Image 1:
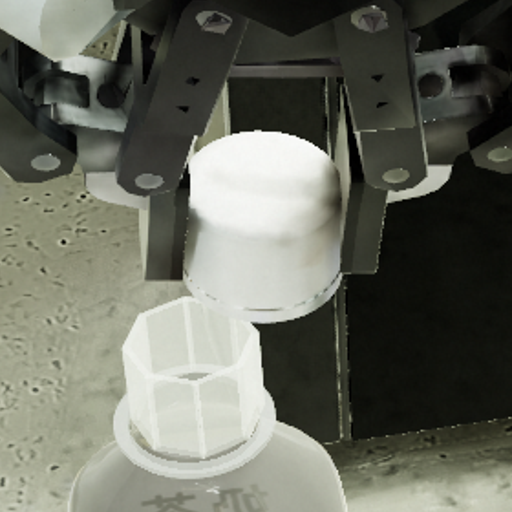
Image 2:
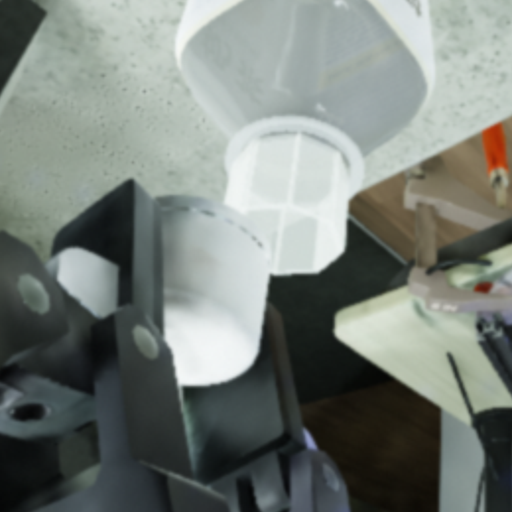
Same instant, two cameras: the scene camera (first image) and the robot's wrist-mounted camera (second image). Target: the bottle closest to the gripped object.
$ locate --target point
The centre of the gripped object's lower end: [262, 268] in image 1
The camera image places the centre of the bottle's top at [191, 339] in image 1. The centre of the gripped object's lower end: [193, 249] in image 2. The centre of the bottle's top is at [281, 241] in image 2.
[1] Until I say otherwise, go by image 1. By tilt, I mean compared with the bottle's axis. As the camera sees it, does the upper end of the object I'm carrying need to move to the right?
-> No

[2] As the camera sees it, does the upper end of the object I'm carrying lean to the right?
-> Yes
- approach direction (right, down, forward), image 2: [0.15, -0.68, 0.72]
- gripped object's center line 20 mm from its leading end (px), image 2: [172, 334]
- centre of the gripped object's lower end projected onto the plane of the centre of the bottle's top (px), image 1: [264, 302]
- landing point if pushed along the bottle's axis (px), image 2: [201, 214]

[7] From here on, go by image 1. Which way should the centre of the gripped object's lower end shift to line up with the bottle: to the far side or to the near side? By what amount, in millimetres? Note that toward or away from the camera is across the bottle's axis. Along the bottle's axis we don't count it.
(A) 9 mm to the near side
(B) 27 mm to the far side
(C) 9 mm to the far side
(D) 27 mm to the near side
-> A

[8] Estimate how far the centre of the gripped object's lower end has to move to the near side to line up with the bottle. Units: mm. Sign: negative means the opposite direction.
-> 9

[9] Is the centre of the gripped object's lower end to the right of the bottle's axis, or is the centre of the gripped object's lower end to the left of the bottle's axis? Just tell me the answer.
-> right

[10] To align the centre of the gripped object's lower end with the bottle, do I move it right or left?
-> left
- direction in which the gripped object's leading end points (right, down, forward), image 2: [0.15, -0.63, 0.76]
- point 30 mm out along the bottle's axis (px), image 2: [261, 371]
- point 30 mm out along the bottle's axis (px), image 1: [179, 219]
